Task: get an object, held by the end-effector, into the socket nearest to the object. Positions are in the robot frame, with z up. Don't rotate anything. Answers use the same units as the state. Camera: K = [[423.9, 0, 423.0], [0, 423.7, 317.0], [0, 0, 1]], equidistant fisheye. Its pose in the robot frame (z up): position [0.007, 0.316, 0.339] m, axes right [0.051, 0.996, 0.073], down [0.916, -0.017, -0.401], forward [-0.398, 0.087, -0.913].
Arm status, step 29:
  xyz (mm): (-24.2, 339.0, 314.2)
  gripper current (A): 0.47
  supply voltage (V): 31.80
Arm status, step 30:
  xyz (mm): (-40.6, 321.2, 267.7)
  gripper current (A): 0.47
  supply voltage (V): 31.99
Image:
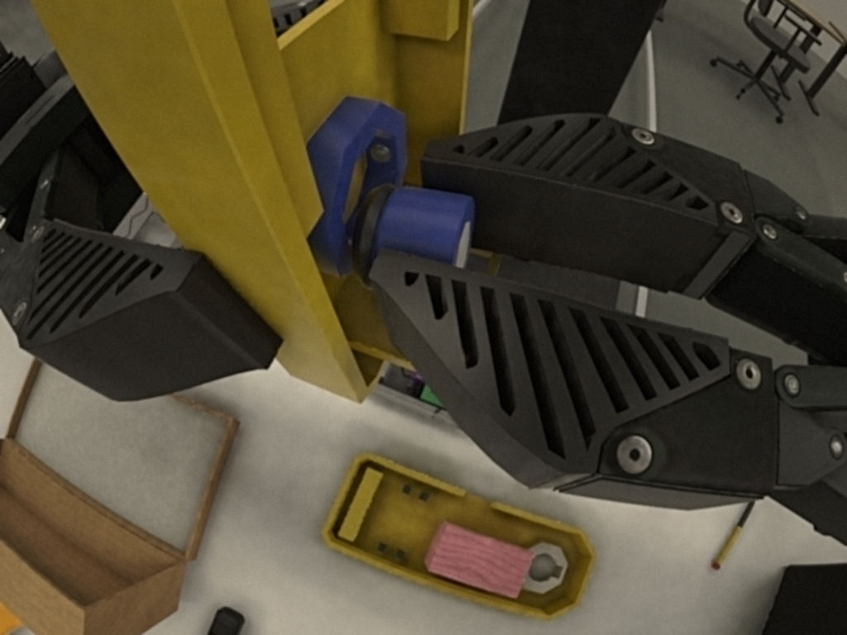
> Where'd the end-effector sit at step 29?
(-24.2, 339.0, 314.2)

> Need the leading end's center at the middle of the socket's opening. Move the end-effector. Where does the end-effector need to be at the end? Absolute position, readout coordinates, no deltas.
(-49.3, 321.9, 271.3)
